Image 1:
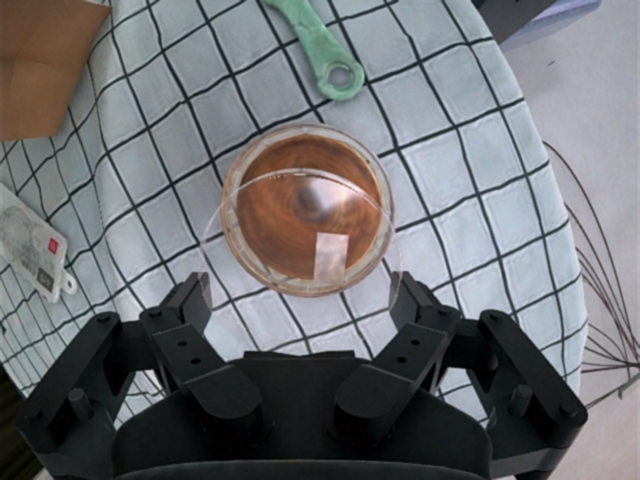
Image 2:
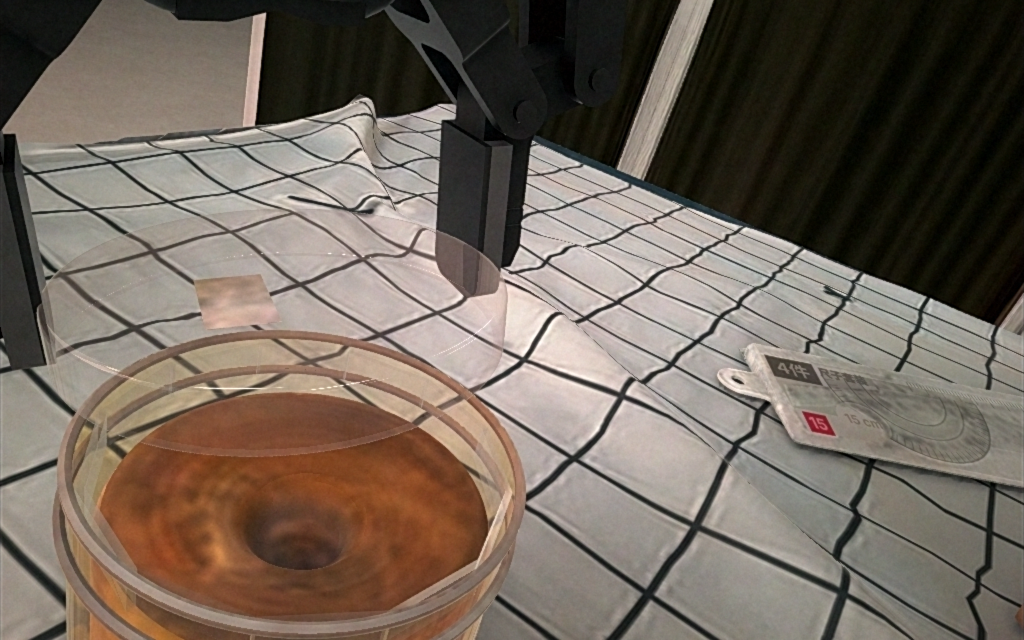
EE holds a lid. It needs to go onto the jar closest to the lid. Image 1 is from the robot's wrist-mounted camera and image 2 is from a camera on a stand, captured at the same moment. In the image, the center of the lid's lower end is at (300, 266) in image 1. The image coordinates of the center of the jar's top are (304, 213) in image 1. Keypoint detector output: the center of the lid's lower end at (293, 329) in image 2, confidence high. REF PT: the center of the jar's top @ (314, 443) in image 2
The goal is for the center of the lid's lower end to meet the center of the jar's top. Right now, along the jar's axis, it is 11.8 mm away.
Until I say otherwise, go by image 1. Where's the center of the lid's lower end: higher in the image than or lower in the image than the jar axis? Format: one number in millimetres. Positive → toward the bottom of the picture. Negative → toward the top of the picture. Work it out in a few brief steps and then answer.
Leading end at (300, 266), jar at (304, 213)
Gap along the axis ≈ 11.8 mm
Pushed straight on, it lands at (303, 259)
Its miss has a component of 46.1 px toward the bottom of the picture
Scale that way ≈ 2.11 px/mm
Offset = 46.1 / 2.11 = 21.8 mm
So: 21.8

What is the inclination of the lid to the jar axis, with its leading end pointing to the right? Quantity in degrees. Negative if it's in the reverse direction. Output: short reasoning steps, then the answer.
Leading end at (300, 266)
10 mm back along its center line: (299, 276)
If it were straight, that would be at (296, 274)
The difference has a component of 3.4 px to the right
At about 2.42 px/mm, that's 3.4 / 2.42 = 1.4 mm
Its rear end leans asin(1.4 / 10) = 8° that way, so its leading end points to the left
So: -8

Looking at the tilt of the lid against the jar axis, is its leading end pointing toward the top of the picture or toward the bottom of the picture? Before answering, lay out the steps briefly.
Leading end at (300, 266)
10 mm back along its center line: (299, 276)
If it were straight, that would be at (296, 274)
The difference has a component of 2.6 px toward the bottom of the picture
At about 2.31 px/mm, that's 2.6 / 2.31 = 1.1 mm
Its rear end leans asin(1.1 / 10) = 6° that way, so its leading end points toward the top of the picture
So: Up

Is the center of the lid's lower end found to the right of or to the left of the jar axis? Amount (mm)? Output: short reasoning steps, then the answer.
Leading end at (300, 266), jar at (304, 213)
Gap along the axis ≈ 11.8 mm
Pushed straight on, it lands at (303, 259)
Its miss has a component of 1.5 px to the left
Scale that way ≈ 2.14 px/mm
Offset = 1.5 / 2.14 = 0.7 mm
So: 0.7 mm left
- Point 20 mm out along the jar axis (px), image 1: (298, 220)
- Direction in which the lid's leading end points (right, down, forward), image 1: [-0.05, -0.33, 0.94]
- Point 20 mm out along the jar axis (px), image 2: (330, 355)
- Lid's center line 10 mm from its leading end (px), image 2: (291, 284)
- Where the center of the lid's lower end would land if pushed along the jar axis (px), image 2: (286, 377)
